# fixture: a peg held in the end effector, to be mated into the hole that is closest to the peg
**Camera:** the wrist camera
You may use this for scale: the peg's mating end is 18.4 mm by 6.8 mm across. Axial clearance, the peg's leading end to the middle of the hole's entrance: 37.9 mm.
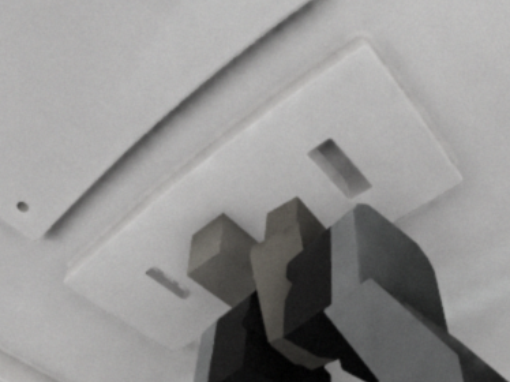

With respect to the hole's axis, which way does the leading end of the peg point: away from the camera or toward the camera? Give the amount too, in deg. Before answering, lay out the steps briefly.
Leading end at (311, 237)
10 mm back along its center line: (311, 275)
If it were straight, that would be at (315, 275)
The difference has a component of 0.7 px toward the camera
At about 4.07 px/mm, that's 0.7 / 4.07 = 0.2 mm
Its tail end leans asin(0.2 / 10) = 1° that way, so its leading end points away from the camera
Answer: 1° away
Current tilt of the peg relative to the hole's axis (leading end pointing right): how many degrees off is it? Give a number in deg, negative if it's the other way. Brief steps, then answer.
Leading end at (311, 237)
10 mm back along its center line: (311, 275)
If it were straight, that would be at (315, 275)
The difference has a component of 4.0 px left
At about 5.8 px/mm, that's 4.0 / 5.8 = 0.7 mm
Its tail end leans asin(0.7 / 10) = 4° that way, so its leading end points right
Answer: 4
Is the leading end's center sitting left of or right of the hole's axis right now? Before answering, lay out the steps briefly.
Leading end at (311, 237), hole at (340, 171)
Gap along the axis ≈ 37.9 mm
Pushed straight in, it lands at (300, 135)
Its miss has a component of 34.2 px left
Scale that way ≈ 3.99 px/mm
Offset = 34.2 / 3.99 = 8.6 mm
Answer: Left
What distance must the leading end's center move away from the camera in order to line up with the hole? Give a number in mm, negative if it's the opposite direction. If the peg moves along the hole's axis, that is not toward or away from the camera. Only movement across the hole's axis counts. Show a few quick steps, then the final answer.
Leading end at (311, 237), hole at (340, 171)
Gap along the axis ≈ 37.9 mm
Pushed straight in, it lands at (300, 135)
Its miss has a component of 41.7 px toward the camera
Scale that way ≈ 3.34 px/mm
Offset = 41.7 / 3.34 = 12.5 mm
Answer: 12.5
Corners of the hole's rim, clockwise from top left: (305, 154), (330, 137), (373, 187), (349, 201)
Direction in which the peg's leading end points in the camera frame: [-0.02, -0.73, 0.68]
